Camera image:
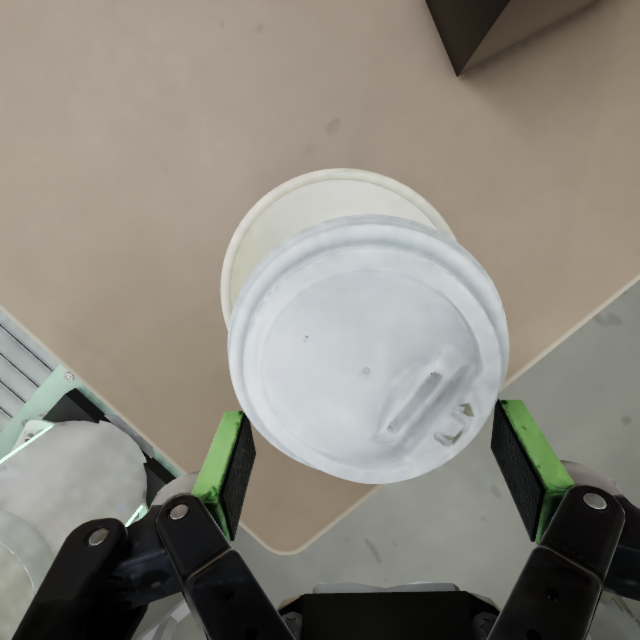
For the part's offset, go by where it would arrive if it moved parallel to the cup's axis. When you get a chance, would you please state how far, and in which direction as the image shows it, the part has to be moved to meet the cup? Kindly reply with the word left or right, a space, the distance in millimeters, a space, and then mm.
left 8.1 mm
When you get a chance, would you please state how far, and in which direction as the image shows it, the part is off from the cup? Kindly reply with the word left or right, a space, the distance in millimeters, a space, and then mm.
right 8.1 mm
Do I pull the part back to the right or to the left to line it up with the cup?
left
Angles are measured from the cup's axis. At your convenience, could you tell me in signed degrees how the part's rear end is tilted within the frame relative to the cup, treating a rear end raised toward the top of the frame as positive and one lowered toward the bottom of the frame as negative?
-8.3°
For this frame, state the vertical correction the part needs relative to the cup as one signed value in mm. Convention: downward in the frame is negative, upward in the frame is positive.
+17.0 mm
